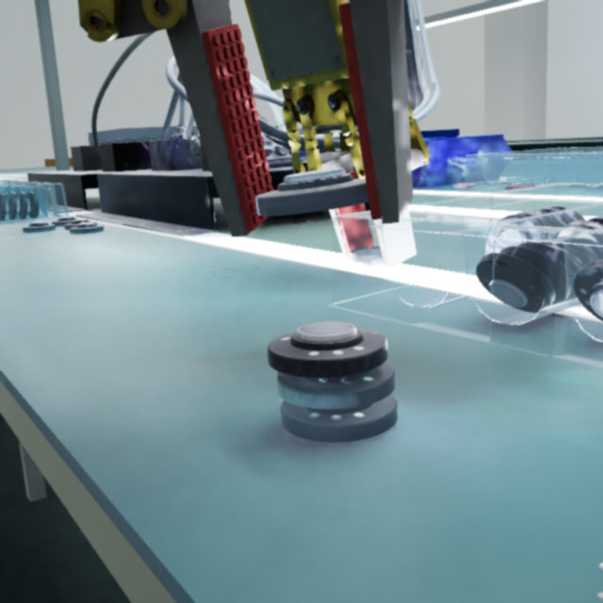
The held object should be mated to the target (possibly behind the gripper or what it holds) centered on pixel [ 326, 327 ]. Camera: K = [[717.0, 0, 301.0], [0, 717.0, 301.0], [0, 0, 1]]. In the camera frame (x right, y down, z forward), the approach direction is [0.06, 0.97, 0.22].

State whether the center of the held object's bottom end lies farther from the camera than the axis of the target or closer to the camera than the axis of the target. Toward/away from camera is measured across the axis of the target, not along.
Farther
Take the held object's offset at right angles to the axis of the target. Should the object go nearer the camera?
Yes
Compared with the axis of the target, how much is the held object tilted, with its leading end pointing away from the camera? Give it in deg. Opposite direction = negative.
0
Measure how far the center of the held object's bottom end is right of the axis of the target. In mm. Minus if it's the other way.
-0.4
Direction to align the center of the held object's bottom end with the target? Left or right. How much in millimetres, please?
Right, 0.4 mm
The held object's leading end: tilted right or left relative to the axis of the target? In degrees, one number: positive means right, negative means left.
+5
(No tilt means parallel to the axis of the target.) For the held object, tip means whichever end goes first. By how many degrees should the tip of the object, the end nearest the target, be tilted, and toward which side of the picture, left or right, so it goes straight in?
5° to the left
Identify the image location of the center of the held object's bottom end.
(318, 205)
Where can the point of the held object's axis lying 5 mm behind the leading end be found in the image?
(316, 188)
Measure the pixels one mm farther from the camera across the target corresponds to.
0.9
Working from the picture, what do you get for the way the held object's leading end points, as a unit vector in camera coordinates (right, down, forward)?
[0.14, 0.97, 0.21]
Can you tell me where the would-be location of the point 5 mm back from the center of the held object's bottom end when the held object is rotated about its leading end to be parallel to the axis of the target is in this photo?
(317, 188)
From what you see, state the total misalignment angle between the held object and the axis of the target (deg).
5°
